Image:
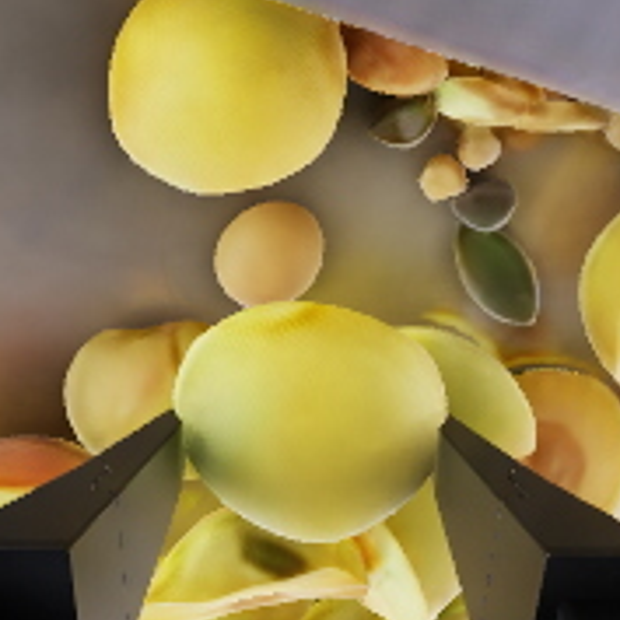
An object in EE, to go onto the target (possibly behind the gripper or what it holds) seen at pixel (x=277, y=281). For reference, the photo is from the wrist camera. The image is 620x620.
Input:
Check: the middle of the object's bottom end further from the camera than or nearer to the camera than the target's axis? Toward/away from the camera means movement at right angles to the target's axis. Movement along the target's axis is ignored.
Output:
further
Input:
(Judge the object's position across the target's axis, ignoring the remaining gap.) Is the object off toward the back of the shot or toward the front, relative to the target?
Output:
Toward the back
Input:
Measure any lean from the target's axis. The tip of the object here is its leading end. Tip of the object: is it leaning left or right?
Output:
Right.
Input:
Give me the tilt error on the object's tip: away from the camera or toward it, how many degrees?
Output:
Away from the camera, 10°
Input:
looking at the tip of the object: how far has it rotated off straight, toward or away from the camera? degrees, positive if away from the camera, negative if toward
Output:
+10°
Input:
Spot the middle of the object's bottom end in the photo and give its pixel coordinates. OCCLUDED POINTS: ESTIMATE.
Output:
[309, 406]
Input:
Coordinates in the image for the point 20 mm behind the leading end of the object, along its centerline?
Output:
[308, 462]
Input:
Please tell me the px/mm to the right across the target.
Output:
3.7
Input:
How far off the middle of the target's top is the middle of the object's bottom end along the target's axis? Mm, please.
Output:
41.7 mm
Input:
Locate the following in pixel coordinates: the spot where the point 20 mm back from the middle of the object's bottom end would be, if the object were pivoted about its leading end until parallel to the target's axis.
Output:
[327, 470]
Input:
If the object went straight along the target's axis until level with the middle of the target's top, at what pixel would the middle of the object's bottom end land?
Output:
[279, 300]
